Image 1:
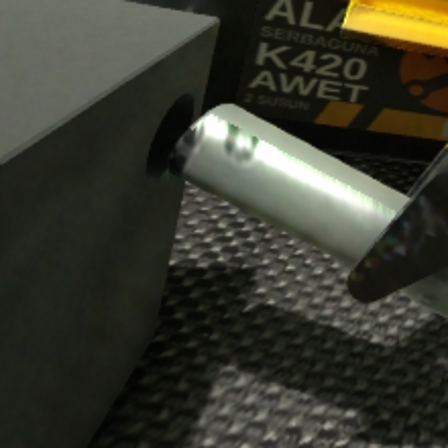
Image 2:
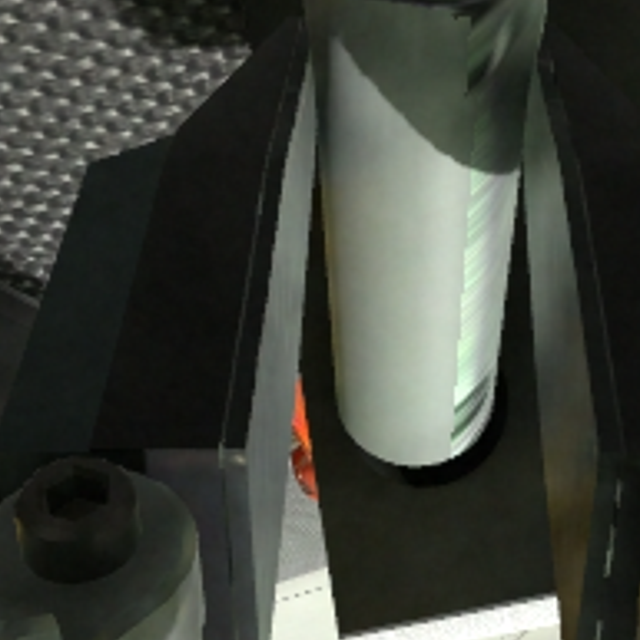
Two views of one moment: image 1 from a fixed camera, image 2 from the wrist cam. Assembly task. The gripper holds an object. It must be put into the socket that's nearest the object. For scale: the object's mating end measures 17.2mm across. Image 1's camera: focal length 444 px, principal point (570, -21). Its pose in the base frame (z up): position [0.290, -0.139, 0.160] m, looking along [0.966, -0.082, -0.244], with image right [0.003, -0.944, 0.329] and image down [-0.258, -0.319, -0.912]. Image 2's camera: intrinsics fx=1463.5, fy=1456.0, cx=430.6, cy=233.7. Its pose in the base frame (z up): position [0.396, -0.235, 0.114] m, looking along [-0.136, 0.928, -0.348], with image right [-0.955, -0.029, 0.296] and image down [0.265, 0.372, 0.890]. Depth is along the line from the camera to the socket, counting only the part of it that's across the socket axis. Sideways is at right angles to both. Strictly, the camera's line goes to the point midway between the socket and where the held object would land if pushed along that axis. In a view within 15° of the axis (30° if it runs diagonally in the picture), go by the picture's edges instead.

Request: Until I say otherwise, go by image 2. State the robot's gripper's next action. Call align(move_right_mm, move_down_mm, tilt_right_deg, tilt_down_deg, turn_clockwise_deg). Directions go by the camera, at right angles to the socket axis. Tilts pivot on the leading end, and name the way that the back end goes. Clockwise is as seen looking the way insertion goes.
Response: align(0.1, -0.4, -14, 17, 0)
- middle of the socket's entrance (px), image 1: (172, 134)
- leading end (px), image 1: (200, 135)
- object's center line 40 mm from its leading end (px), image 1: (353, 215)
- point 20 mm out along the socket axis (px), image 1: (271, 144)
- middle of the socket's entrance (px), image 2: (426, 403)
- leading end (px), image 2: (414, 398)
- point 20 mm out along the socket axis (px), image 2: (381, 368)
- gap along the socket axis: 5.3 mm
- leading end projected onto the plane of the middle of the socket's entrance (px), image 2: (425, 407)
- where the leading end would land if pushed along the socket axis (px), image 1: (172, 132)
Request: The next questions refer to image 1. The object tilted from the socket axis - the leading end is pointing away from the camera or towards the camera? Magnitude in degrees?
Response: away, 7°
